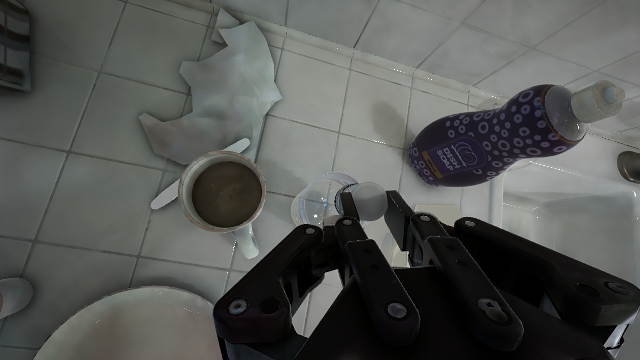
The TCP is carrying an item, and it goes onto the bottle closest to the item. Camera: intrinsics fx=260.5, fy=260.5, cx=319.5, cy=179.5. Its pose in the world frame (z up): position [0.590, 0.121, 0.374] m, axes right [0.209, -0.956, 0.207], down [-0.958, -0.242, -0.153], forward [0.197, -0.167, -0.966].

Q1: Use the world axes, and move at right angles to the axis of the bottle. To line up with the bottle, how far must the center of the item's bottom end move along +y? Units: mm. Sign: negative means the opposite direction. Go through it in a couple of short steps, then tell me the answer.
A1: Move down in the image ≈ -2.1 mm, along [-0.91, -0.41, 0.00]
Move farther from the camera ≈ 0.0 mm, along [0.41, -0.91, 0.00]
y: -2.1 × -0.41 + 0.0 × -0.91 = 0.9 mm
=> 0.9

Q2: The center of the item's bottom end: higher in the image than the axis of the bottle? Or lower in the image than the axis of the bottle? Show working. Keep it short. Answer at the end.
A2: Leading end at (365, 202), bottle at (358, 200)
Gap along the axis ≈ 11.6 mm
Pushed straight on, it lands at (359, 203)
Its miss has a component of 2.9 px down in the image
Scale that way ≈ 1.4 px/mm
Offset = 2.9 / 1.4 = 2.1 mm
=> lower

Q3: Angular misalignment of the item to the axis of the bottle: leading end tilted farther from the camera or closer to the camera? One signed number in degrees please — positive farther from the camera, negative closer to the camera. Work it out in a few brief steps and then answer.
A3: Leading end at (365, 202)
10 mm back along its center line: (368, 201)
If it were straight, that would be at (370, 201)
The difference has a component of 2.7 px closer to the camera
At about 1.46 px/mm, that's 2.7 / 1.46 = 1.8 mm
Its back end leans asin(1.8 / 10) = 10° that way, so its leading end points farther from the camera
=> 10

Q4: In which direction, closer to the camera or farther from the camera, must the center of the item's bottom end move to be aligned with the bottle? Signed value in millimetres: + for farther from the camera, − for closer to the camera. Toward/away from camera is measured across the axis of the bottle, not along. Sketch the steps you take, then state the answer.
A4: Leading end at (365, 202), bottle at (358, 200)
Gap along the axis ≈ 11.6 mm
Pushed straight on, it lands at (359, 203)
Its miss has a component of 0.0 px farther from the camera
Scale that way ≈ 1.31 px/mm
Offset = 0.0 / 1.31 = 0.0 mm
=> 0.0

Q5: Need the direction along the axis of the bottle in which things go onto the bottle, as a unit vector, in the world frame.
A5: [0.00, 0.00, -1.00]

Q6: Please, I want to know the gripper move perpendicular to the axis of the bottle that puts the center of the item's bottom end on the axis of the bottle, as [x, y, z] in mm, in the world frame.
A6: [1.9, 0.9, 0.0]

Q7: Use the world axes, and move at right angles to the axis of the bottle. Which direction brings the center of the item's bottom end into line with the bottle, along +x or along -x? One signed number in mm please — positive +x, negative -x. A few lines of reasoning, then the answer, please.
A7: Move down in the image ≈ -2.1 mm, along [-0.91, -0.41, 0.00]
Move farther from the camera ≈ 0.0 mm, along [0.41, -0.91, 0.00]
x: -2.1 × -0.91 + 0.0 × 0.41 = 1.9 mm
=> 1.9

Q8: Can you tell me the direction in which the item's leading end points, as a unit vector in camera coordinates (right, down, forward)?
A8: [-0.03, 0.13, 0.99]

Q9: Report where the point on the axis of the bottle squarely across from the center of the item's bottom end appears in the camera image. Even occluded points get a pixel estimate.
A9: (364, 199)
